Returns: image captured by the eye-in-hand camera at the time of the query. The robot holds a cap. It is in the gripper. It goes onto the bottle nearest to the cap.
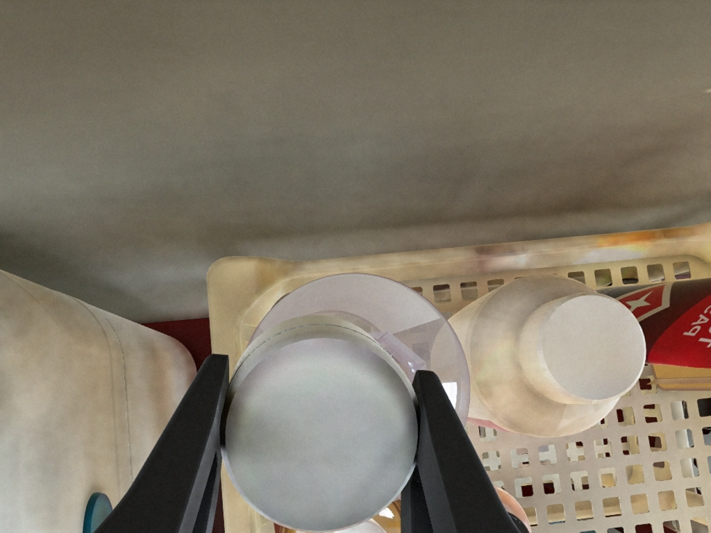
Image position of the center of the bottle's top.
(370, 392)
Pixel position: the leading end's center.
(314, 401)
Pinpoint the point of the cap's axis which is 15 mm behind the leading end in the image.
(318, 417)
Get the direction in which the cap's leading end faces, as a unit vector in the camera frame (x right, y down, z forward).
[-0.10, 0.00, 1.00]
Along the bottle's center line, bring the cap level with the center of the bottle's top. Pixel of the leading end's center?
(314, 399)
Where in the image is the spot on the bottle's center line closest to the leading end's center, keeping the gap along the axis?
(378, 392)
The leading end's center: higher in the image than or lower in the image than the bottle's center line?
Lower
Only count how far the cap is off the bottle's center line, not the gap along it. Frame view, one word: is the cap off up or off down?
down
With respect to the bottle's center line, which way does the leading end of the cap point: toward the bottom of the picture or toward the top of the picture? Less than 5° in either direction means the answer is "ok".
Up
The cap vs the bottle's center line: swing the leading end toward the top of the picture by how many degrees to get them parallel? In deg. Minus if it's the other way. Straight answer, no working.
-10
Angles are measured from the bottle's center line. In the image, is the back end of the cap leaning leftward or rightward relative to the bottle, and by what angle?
Rightward, 2°
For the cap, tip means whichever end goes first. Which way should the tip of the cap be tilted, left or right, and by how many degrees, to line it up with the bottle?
Right, 2 degrees
